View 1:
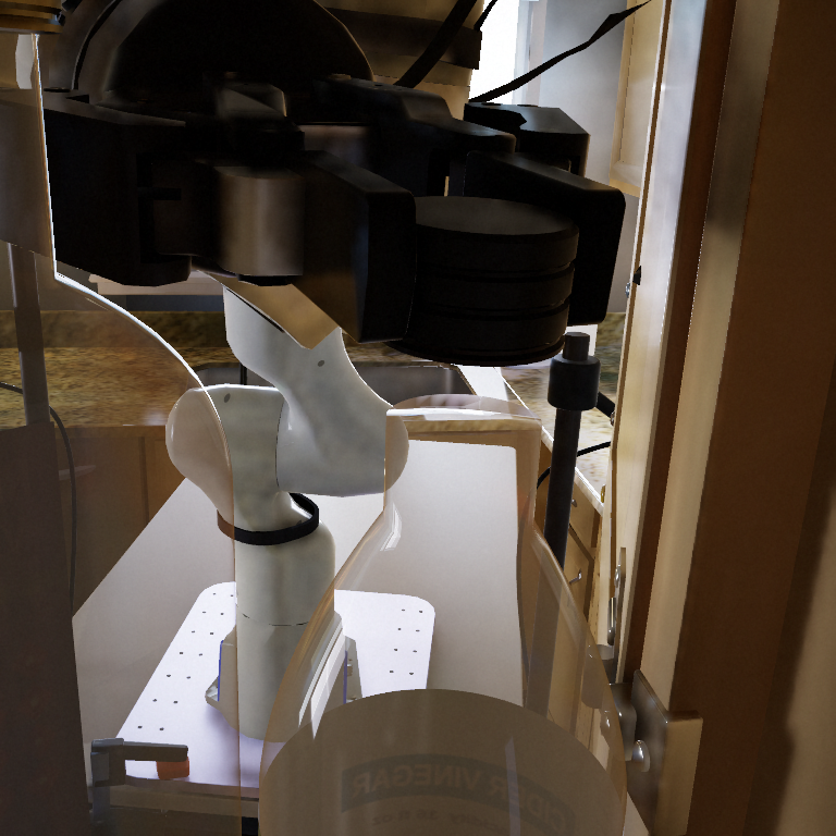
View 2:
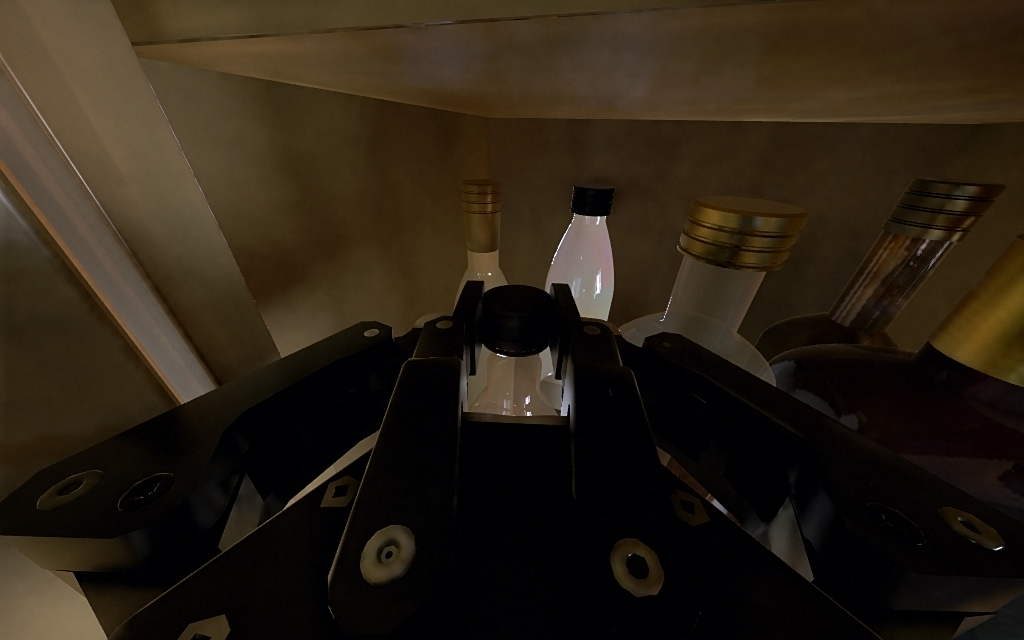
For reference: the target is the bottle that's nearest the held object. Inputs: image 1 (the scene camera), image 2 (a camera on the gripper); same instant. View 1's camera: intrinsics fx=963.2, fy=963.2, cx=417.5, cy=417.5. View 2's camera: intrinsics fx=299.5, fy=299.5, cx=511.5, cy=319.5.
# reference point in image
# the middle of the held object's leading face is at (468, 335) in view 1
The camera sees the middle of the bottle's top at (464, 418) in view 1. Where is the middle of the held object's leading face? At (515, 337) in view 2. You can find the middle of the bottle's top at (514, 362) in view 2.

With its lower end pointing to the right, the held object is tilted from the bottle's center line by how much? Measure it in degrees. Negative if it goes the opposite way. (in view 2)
0
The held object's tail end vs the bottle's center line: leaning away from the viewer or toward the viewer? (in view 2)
Away
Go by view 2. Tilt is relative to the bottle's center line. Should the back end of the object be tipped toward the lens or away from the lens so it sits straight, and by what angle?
Toward the lens, 4°
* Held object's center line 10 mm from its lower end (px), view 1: (473, 272)
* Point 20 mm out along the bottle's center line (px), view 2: (515, 325)
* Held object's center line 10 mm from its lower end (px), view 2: (516, 316)
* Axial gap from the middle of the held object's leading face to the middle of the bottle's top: 14 mm
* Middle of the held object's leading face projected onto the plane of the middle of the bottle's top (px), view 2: (514, 362)
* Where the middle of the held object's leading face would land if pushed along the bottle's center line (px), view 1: (463, 418)
